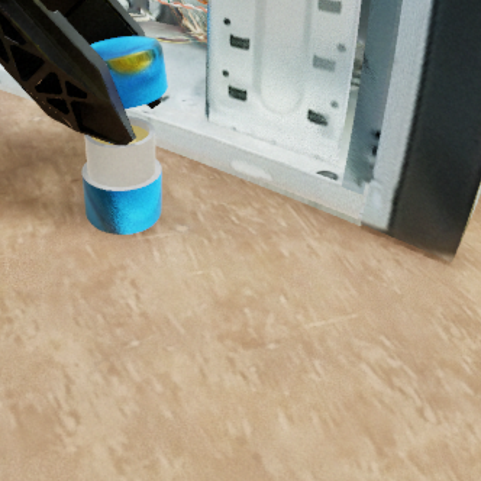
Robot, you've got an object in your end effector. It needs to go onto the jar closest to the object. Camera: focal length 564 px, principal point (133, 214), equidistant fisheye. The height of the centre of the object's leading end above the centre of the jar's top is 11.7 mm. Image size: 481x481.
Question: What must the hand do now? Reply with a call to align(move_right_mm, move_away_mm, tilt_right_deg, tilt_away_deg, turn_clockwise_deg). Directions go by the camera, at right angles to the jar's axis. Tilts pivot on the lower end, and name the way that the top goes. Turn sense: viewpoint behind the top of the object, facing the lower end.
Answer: align(-2.8, -8.8, 7, -2, 0)
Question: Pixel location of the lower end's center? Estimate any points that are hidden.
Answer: (125, 93)
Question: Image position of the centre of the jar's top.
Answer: (119, 131)
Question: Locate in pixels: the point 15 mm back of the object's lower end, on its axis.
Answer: (119, 57)
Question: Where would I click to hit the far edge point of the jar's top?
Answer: (119, 115)
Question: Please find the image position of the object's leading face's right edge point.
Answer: (168, 87)
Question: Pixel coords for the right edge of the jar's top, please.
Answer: (155, 129)
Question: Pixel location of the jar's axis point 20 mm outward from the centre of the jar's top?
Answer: (117, 82)
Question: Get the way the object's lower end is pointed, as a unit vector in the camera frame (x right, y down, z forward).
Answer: [0.15, 0.83, 0.54]
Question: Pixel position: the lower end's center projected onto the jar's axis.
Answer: (118, 103)
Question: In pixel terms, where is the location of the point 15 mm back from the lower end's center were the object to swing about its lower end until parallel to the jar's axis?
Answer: (123, 57)
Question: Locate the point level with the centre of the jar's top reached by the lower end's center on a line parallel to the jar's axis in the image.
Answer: (126, 120)
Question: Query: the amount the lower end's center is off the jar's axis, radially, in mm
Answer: 9.2 mm
